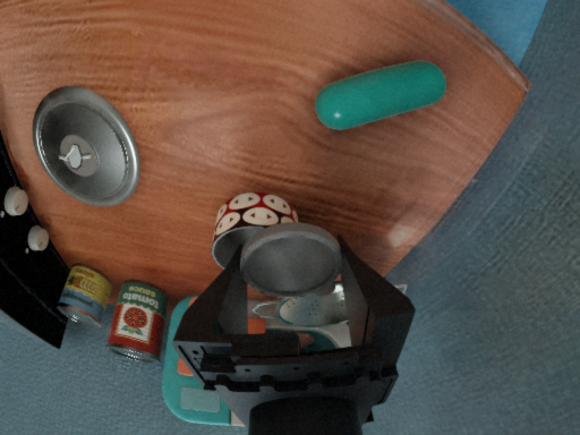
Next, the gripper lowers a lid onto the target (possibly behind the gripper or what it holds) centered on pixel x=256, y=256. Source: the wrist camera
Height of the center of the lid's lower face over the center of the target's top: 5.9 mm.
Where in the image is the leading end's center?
(291, 260)

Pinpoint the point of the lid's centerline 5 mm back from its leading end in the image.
(291, 265)

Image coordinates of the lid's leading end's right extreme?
(339, 258)

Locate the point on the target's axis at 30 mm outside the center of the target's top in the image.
(255, 295)

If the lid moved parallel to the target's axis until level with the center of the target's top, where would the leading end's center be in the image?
(290, 252)

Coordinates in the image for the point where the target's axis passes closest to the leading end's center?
(256, 263)

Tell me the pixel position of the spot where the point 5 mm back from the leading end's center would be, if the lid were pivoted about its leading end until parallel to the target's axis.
(291, 266)

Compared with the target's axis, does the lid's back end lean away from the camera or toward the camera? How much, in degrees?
Toward, 7.5°

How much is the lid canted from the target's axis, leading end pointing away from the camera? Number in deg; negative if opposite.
7.5
